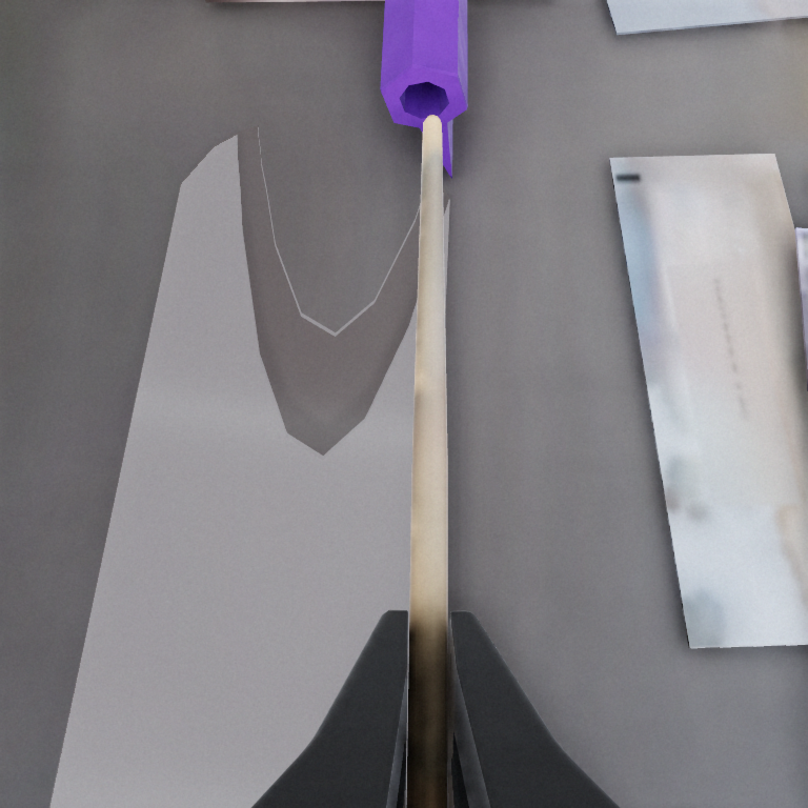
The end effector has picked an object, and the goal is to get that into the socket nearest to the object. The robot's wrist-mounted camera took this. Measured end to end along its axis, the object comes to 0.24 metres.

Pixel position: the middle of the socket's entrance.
(424, 100)
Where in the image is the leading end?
(432, 118)
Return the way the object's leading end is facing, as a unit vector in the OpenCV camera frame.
[0.02, -0.94, 0.35]
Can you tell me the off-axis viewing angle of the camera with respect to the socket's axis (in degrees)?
46
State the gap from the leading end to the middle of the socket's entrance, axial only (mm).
6
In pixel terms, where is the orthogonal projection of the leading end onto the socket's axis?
(423, 126)
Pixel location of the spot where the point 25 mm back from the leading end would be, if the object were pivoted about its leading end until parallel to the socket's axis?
(430, 242)
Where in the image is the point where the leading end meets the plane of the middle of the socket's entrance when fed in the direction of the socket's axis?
(433, 92)
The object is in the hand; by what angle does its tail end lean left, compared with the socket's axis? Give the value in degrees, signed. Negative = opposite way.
-1
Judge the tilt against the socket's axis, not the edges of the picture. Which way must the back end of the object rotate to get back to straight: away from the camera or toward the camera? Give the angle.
Toward the camera, 3°
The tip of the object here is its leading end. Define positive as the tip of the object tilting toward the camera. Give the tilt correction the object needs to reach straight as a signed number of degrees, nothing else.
-3
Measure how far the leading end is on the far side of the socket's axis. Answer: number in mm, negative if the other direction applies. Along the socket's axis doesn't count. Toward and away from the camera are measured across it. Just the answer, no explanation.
-2
